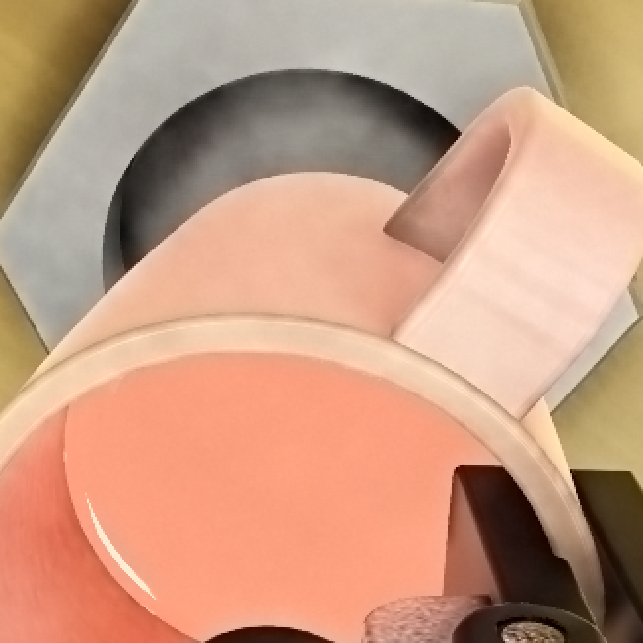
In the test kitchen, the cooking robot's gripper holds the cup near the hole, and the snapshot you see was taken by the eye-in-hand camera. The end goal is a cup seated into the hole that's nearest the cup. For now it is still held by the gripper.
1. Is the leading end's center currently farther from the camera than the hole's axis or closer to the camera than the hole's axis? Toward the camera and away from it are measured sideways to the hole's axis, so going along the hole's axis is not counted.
farther
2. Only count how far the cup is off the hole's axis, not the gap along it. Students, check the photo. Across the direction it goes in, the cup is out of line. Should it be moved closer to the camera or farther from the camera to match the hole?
Closer
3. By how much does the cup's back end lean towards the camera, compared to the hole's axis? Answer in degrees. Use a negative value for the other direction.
0
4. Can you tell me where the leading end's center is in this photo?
[319, 344]
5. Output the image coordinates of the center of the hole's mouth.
[306, 278]
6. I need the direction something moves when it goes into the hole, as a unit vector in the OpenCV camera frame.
[0.14, -0.49, 0.86]
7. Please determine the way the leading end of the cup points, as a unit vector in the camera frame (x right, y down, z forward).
[0.14, -0.49, 0.86]
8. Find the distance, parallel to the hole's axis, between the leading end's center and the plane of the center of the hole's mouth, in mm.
6.5 mm
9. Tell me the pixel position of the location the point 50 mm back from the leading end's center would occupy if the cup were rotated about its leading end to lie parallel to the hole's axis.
[276, 543]
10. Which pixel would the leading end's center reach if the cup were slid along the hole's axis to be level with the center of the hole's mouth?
[323, 324]
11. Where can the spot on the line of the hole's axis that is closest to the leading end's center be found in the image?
[302, 297]
